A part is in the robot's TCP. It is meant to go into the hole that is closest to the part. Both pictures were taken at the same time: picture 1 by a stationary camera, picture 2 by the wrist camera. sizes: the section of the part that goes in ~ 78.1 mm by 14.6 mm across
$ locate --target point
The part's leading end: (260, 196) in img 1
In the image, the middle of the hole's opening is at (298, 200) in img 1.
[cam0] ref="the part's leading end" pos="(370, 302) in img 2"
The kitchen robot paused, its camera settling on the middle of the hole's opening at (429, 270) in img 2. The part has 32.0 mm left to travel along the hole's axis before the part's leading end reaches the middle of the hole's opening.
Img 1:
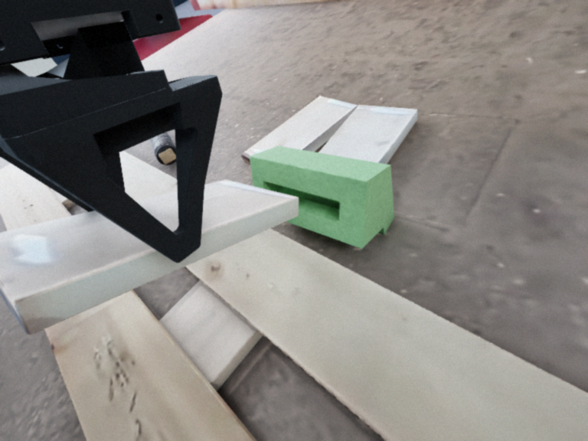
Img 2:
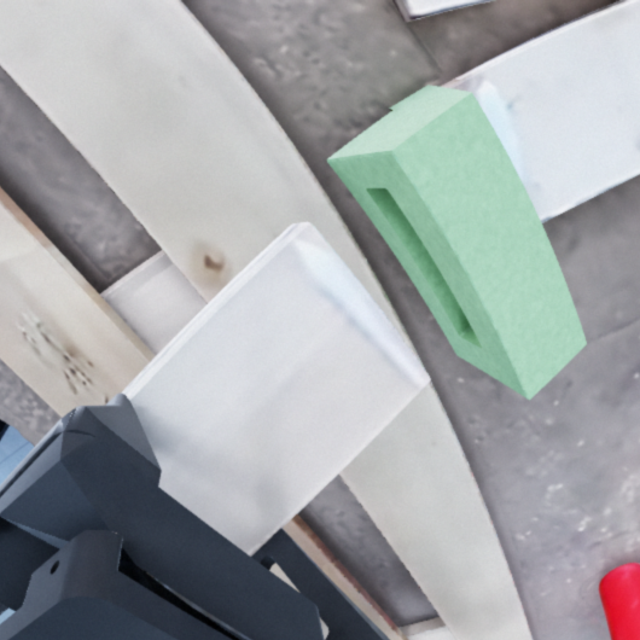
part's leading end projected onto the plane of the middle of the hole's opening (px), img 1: (286, 183)
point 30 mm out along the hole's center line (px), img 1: (274, 213)
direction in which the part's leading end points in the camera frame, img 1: [0.62, -0.29, 0.73]
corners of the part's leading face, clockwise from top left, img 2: (296, 221), (313, 219), (432, 380), (411, 371)
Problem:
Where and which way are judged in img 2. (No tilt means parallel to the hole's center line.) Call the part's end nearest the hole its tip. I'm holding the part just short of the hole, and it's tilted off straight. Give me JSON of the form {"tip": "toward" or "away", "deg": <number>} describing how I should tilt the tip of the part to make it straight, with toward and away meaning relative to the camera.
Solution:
{"tip": "toward", "deg": 6}
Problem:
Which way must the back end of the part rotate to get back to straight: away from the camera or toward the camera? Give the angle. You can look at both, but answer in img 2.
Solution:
Away from the camera, 6°
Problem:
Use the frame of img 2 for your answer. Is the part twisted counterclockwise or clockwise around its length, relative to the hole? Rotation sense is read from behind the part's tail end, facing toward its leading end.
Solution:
counterclockwise
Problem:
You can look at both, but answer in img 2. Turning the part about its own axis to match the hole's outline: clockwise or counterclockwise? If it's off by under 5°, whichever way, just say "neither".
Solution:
neither
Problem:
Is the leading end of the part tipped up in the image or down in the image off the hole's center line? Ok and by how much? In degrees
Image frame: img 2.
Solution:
up, 4°
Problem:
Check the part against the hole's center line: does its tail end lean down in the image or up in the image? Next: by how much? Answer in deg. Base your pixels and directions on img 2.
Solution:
down, 4°
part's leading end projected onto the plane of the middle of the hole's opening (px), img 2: (431, 250)
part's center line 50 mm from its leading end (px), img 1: (207, 213)
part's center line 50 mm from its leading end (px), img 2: (274, 399)
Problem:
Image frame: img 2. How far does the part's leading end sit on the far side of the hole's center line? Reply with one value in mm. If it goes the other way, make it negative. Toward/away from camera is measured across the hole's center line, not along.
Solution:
-17.1
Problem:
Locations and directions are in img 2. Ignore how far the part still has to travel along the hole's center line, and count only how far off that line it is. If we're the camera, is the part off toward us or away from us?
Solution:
toward us
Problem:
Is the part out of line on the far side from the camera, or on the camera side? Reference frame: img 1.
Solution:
On the far side from the camera, 3.2 mm.
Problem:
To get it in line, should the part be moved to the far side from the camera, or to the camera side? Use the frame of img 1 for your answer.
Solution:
To the camera side, 3.2 mm.
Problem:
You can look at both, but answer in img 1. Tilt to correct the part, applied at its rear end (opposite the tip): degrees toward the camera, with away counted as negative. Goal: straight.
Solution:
-5°
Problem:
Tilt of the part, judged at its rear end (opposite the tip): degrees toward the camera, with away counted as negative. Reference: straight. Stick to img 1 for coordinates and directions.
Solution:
5°
